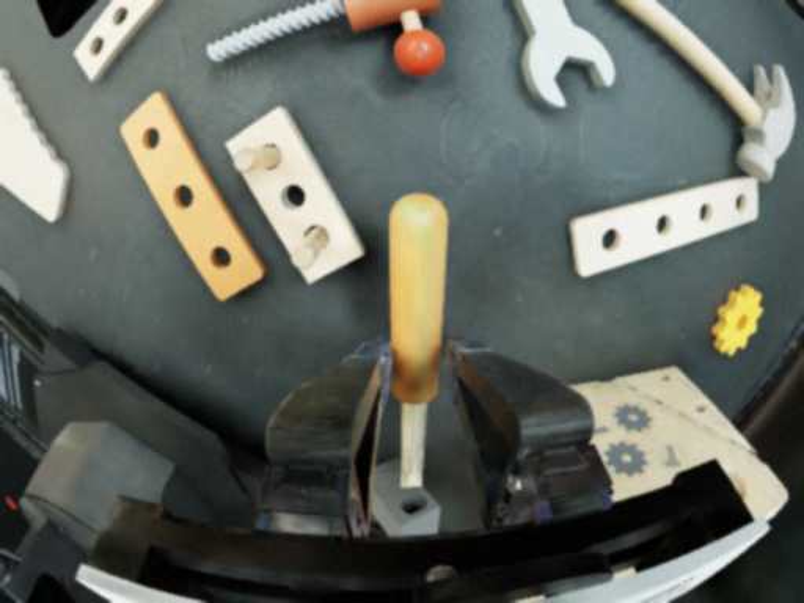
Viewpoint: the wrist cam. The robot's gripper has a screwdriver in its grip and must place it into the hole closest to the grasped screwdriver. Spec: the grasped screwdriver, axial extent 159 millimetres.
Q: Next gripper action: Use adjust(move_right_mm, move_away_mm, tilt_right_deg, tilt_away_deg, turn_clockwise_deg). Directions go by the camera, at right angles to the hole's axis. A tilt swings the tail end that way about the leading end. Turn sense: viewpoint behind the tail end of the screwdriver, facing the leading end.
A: adjust(1.6, -6.3, -1, 5, 0)
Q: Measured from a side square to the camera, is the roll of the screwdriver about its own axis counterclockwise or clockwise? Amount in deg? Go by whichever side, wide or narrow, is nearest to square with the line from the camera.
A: 7° counterclockwise
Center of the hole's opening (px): (413,504)
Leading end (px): (411,485)
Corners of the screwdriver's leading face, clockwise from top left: (400,483), (421,482), (422,486), (400,488)
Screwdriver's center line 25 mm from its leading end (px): (412,460)
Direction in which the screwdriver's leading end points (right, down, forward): [0.00, 0.88, 0.48]
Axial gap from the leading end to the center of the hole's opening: 10.8 mm
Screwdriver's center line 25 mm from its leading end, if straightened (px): (411,457)
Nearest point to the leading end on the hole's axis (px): (414,493)
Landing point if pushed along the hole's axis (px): (411,495)
